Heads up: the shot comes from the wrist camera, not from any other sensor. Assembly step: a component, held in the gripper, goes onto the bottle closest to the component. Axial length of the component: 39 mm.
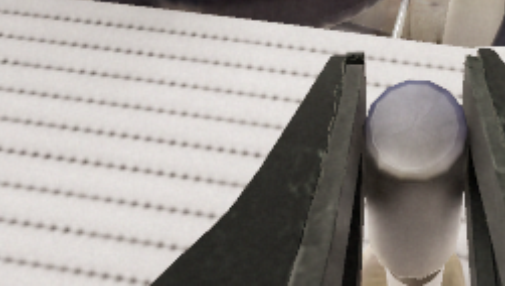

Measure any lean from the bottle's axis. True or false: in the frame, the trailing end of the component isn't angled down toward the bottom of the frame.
True
